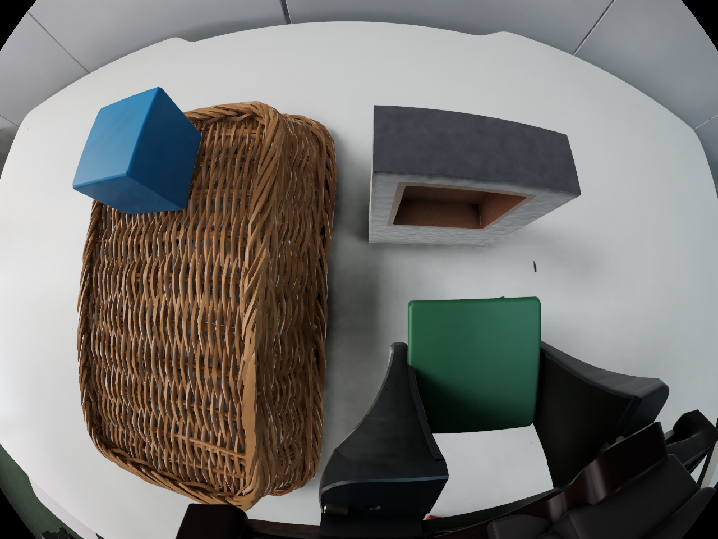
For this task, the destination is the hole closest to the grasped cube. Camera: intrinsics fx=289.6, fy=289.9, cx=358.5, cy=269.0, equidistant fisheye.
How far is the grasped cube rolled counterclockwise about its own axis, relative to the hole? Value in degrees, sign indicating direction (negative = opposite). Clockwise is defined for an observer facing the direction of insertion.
9
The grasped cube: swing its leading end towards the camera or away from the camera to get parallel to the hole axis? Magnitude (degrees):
Away, 1°
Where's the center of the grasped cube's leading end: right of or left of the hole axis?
Right
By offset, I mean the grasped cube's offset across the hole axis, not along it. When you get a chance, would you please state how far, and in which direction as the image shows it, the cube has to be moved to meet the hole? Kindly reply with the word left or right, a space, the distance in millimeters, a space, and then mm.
left 4.7 mm
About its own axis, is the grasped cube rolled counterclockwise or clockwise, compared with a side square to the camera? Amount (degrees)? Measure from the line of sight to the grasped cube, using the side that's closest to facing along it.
Clockwise, 11°
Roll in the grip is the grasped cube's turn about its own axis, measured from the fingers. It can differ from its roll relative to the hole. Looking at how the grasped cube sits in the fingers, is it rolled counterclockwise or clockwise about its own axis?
Counterclockwise
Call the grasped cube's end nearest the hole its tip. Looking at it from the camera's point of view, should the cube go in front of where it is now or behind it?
behind
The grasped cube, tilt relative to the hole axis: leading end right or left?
Left
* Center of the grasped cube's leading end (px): (465, 300)
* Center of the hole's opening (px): (452, 211)
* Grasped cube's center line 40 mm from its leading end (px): (463, 391)
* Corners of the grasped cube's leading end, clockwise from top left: (407, 300), (541, 296), (501, 299), (408, 302)
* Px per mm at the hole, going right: 2.1
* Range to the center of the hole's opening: 13.9 cm
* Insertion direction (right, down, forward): [0.03, -0.99, 0.13]
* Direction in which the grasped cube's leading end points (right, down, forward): [0.00, -0.99, 0.13]
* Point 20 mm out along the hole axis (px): (454, 253)
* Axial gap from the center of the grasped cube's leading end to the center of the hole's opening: 41.4 mm
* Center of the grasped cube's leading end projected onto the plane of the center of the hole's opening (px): (462, 207)
